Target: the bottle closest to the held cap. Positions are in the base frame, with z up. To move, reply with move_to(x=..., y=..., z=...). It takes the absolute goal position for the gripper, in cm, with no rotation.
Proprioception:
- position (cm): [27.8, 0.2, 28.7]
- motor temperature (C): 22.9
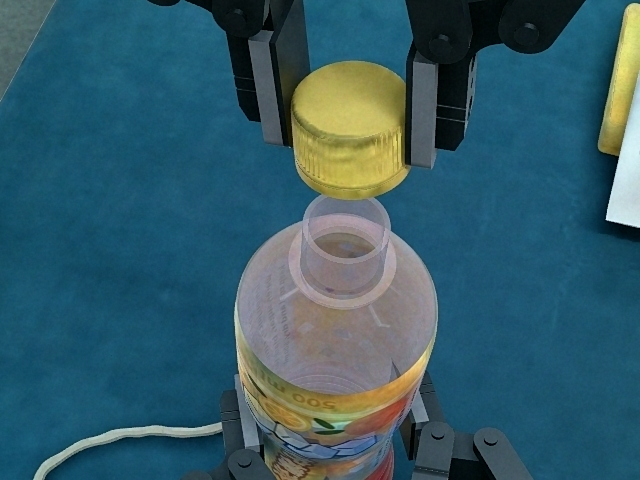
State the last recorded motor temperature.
22.9 C
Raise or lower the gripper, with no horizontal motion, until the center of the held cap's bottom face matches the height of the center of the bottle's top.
move_to(x=27.8, y=0.2, z=25.3)
